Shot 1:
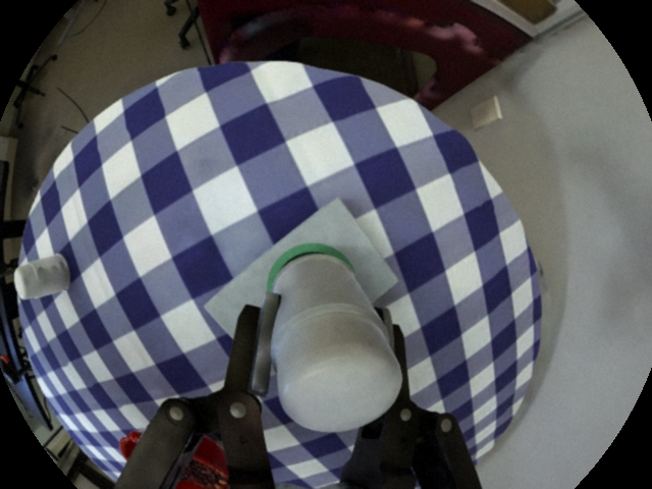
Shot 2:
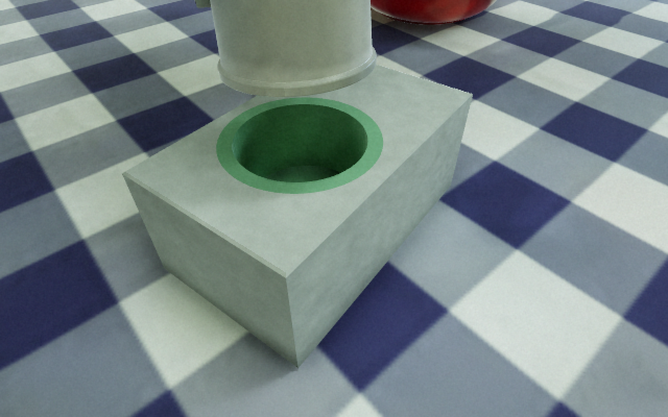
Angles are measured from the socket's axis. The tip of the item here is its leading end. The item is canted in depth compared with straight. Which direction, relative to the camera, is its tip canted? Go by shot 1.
Toward the camera
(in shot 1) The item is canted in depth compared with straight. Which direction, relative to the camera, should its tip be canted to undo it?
Away from the camera
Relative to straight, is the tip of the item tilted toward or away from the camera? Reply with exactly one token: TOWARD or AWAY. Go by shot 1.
TOWARD
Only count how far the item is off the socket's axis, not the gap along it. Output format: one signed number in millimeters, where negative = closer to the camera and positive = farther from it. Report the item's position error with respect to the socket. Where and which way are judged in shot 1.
-3
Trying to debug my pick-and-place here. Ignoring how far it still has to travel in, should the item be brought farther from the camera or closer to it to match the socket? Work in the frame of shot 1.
Farther
